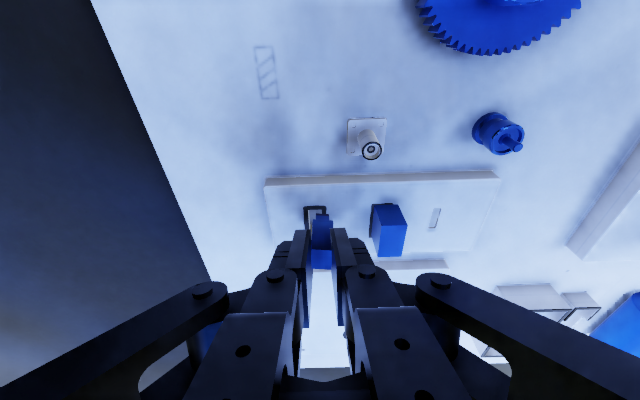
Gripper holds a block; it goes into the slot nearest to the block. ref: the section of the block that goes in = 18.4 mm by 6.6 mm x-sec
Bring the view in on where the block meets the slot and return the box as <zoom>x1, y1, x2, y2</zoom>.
<zoom>260, 160, 400, 300</zoom>
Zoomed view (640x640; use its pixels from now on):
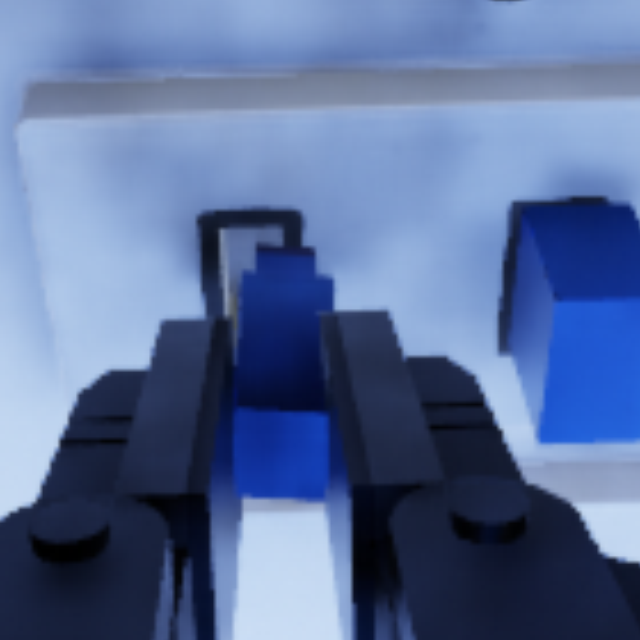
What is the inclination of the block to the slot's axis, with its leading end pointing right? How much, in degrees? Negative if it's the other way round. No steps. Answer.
0
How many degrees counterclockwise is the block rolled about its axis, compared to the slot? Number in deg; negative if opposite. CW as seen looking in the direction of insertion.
-6
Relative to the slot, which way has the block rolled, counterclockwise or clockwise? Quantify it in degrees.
6° clockwise
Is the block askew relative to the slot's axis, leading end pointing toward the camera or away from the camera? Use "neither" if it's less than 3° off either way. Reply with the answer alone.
Away
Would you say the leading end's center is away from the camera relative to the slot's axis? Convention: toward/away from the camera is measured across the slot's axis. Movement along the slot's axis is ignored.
No
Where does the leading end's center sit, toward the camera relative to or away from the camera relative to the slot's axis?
Toward
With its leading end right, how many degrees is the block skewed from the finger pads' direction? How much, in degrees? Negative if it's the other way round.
1
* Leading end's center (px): (279, 319)
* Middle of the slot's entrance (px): (254, 291)
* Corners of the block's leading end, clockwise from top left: (255, 243), (315, 247), (302, 391), (245, 387)
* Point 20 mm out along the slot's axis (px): (253, 415)
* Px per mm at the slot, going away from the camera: 6.4
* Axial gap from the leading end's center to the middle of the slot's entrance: 7 mm
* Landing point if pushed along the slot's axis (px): (278, 278)
